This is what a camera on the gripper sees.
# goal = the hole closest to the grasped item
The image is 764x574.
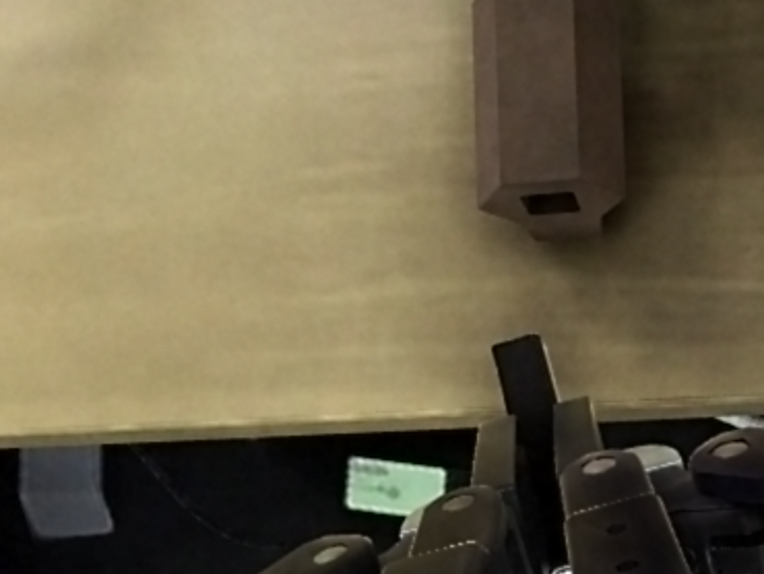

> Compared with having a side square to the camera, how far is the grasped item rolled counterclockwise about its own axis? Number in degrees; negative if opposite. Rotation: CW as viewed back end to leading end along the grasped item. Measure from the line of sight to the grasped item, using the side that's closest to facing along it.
4.6
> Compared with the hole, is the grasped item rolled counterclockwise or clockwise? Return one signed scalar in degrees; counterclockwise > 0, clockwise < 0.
-3.4
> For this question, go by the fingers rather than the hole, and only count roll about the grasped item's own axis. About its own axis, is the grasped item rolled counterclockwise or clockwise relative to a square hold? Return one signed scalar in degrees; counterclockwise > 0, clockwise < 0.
-0.2
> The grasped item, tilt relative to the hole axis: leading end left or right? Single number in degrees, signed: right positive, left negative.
-12.5
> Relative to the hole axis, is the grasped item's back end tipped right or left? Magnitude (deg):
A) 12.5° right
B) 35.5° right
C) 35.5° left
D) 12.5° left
A
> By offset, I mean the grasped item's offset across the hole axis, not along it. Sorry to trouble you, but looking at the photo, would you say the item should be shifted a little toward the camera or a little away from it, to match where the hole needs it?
away
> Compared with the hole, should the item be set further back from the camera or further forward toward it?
Further back
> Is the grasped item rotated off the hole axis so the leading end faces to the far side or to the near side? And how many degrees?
Far side, 5.1°
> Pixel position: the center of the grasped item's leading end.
[518, 344]
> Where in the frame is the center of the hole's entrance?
[550, 204]
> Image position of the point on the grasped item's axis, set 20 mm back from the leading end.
[544, 444]
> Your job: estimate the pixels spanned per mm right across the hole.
5.0
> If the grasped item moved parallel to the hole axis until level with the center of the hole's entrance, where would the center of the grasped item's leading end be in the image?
[513, 194]
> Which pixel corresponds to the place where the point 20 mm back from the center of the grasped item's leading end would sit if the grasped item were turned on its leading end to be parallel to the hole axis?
[521, 448]
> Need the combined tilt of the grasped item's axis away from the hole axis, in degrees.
13.4°
